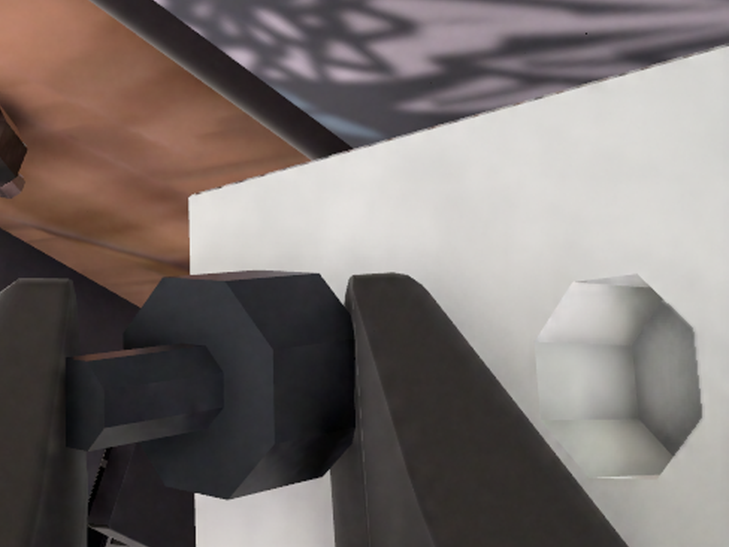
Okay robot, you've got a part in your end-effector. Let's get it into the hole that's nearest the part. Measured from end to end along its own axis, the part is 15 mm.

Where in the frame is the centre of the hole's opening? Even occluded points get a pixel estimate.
(612, 376)
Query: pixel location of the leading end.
(302, 368)
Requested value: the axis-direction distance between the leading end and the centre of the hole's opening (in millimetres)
19.9
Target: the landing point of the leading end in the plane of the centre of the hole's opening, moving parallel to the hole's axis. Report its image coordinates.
(579, 373)
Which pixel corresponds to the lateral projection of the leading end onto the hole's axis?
(333, 372)
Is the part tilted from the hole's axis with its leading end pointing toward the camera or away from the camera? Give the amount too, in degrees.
11° away
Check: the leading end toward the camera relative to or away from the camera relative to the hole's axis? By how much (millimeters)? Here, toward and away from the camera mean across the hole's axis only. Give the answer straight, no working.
2.3 mm away
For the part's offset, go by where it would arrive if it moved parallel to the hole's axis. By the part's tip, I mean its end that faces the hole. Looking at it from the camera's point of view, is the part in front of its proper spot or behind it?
behind
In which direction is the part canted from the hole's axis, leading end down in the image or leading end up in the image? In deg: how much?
6° up
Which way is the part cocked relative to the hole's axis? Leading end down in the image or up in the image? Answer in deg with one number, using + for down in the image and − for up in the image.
-6
